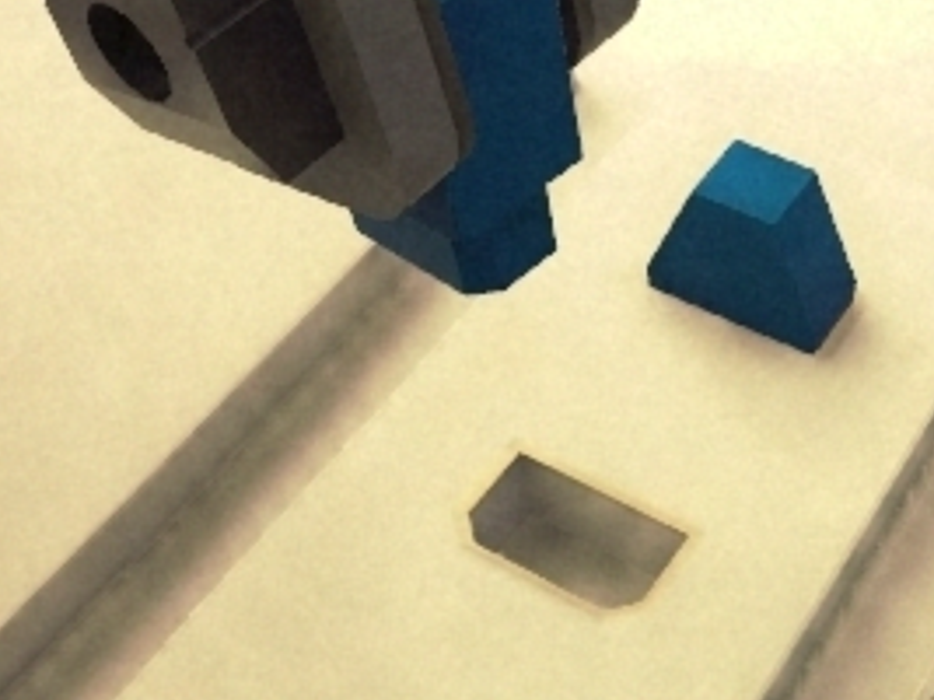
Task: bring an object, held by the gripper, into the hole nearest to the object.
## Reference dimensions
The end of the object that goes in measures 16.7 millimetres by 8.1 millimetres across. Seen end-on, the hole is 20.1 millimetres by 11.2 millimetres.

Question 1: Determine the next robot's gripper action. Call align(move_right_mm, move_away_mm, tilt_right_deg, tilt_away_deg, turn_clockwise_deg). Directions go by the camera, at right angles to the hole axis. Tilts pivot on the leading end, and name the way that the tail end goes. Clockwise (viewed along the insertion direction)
align(6.7, -2.8, 4, -6, -11)

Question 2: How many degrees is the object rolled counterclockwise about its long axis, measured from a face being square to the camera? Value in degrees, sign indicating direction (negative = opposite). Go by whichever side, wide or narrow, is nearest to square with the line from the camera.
33
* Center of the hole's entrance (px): (571, 533)
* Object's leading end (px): (447, 235)
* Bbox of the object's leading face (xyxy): [357, 174, 558, 295]
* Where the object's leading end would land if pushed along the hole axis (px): (500, 520)
